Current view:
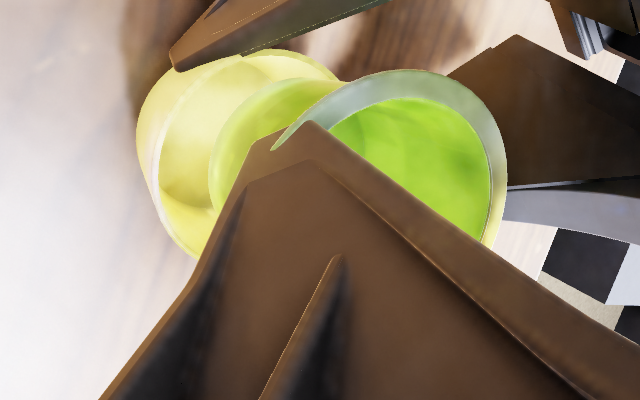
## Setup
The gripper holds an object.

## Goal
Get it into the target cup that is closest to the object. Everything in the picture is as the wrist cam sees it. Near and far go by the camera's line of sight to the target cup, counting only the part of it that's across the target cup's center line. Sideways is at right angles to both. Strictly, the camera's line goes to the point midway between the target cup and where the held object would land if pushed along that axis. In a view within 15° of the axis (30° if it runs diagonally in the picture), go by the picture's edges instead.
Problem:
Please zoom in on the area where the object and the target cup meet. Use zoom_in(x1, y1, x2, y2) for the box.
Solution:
zoom_in(120, 0, 510, 390)
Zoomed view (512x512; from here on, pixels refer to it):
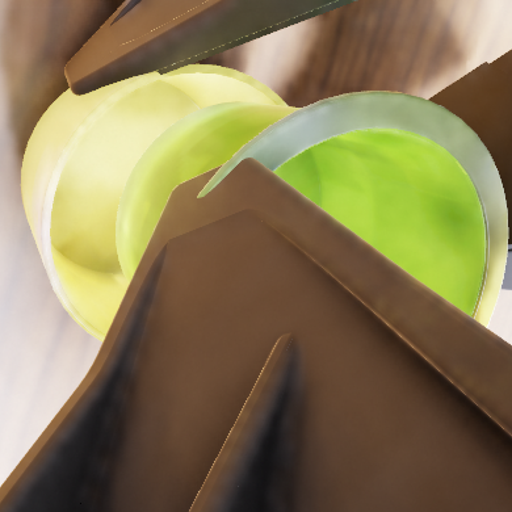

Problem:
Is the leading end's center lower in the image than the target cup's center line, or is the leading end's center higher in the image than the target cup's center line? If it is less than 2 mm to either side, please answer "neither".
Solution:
higher

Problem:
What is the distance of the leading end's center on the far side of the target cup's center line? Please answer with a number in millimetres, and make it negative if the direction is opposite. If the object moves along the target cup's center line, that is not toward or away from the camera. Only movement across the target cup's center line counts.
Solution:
1.2

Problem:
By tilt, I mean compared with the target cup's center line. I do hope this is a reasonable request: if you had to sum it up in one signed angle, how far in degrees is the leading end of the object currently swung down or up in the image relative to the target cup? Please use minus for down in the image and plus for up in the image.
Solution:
+2°

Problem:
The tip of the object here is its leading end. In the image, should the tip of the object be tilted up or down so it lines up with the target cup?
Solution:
down

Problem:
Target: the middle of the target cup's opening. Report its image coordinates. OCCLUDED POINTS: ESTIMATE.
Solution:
x=191, y=218

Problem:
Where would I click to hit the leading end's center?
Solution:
x=226, y=217

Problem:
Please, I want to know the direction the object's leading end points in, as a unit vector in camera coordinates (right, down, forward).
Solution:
[-0.50, -0.37, 0.78]

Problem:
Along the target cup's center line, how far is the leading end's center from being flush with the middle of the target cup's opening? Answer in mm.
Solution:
6.9 mm

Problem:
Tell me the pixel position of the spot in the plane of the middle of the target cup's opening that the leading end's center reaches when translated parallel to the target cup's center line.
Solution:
x=206, y=205
